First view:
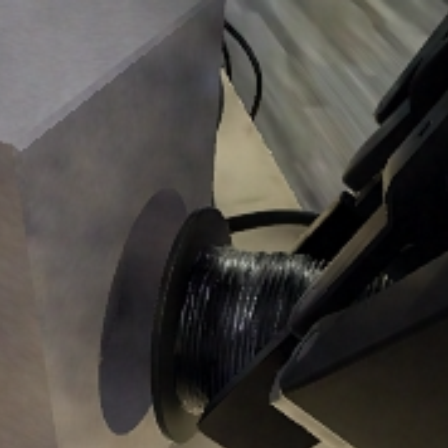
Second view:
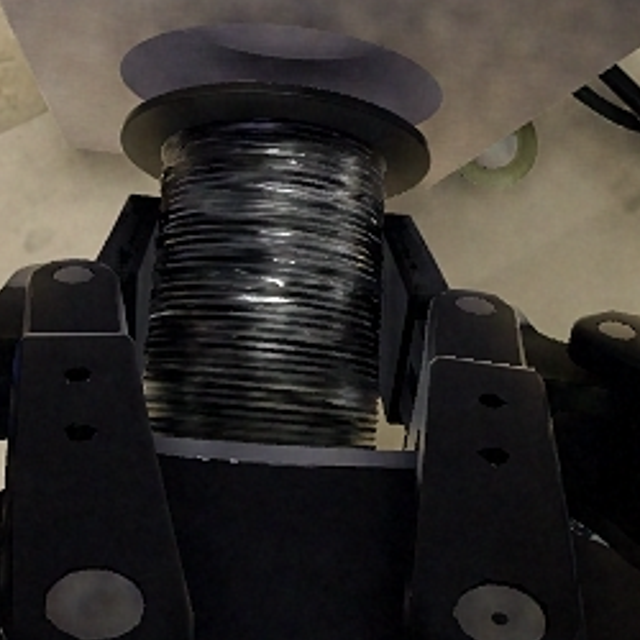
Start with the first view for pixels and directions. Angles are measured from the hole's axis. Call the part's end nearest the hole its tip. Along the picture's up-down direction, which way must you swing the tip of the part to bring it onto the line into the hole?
Upward
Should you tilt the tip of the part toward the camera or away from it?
toward
